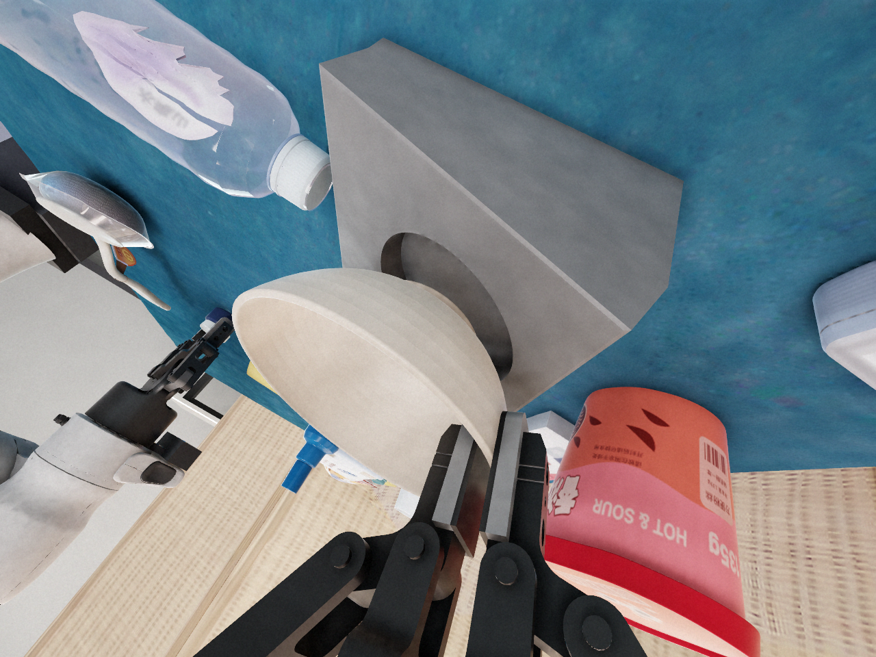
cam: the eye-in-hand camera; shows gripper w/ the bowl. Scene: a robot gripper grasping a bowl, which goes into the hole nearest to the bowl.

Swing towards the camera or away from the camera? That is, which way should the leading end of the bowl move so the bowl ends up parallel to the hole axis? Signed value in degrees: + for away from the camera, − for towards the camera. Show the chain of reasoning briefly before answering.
If it were straight, the bowl would be seen about 67° from end-on
It's seen about 56° from end-on
Its tail end leans 67 - 56 = 11° towards the camera, so its leading end points away from the camera
=> -11
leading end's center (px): [423, 327]
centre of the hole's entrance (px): [438, 313]
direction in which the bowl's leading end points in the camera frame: [0.50, -0.65, 0.58]
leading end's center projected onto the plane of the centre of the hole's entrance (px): [439, 315]
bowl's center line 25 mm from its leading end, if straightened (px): [382, 360]
